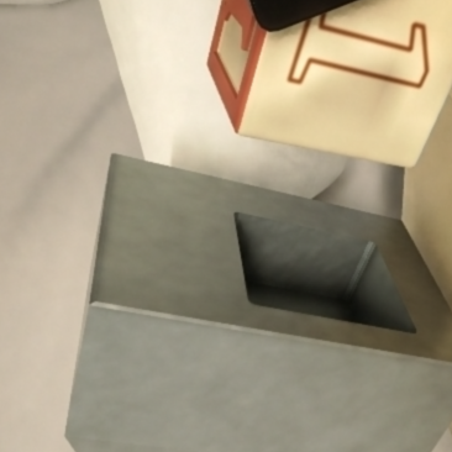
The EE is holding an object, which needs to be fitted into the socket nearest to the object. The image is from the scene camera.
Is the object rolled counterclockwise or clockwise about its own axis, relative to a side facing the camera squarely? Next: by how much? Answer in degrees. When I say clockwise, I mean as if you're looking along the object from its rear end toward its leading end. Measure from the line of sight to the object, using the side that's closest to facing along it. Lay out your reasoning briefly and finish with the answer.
Across its leading end, its midline runs from [217, 98] to [384, 132]
Square to the camera, that would run from [218, 87] to [389, 145]
So it's rolled about 21° counterclockwise
So: 21° counterclockwise

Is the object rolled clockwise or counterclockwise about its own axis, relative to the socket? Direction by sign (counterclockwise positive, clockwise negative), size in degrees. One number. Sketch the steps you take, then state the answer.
Across its leading end, its midline runs from [217, 98] to [384, 132]
Matched to the socket, that would run from [216, 94] to [386, 136]
So it's rolled about 5° counterclockwise
So: 5

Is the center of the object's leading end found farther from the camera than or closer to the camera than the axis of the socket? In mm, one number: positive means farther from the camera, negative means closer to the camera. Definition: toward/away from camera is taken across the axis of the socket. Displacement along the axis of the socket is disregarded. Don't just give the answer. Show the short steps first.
Leading end at [304, 116], socket at [320, 268]
Gap along the axis ≈ 34.1 mm
Pushed straight in, it lands at [247, 279]
Its miss has a component of 36.6 px closer to the camera
Scale that way ≈ 2.44 px/mm
Offset = 36.6 / 2.44 = 15.0 mm
So: -15.0

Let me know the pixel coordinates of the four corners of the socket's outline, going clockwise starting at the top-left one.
[233, 211], [375, 242], [418, 334], [248, 303]

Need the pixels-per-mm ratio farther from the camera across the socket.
2.2

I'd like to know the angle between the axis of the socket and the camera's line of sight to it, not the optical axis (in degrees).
61

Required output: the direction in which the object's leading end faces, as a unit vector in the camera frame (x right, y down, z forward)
[-0.27, 0.77, 0.58]

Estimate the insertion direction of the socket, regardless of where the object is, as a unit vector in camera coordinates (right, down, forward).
[-0.30, 0.76, 0.57]
